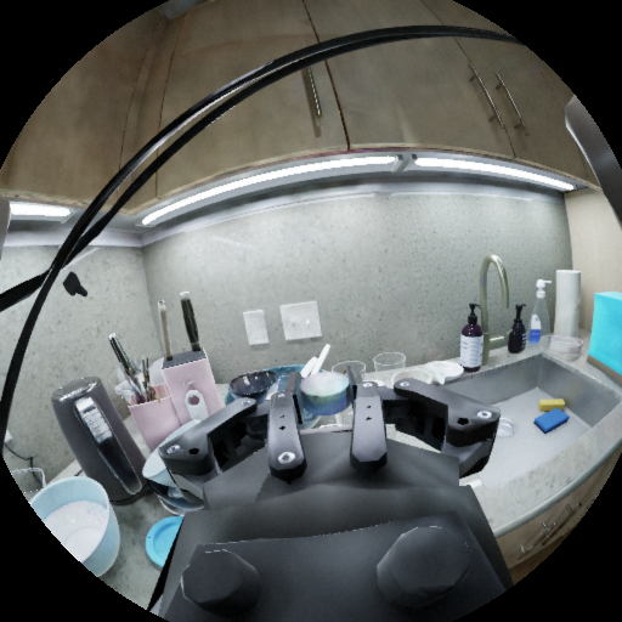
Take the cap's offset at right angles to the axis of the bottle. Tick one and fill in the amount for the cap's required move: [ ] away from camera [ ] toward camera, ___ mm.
Toward camera, 15 mm

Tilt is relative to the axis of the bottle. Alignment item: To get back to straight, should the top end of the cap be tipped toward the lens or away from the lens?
The top end should be tipped 3° away from the lens.
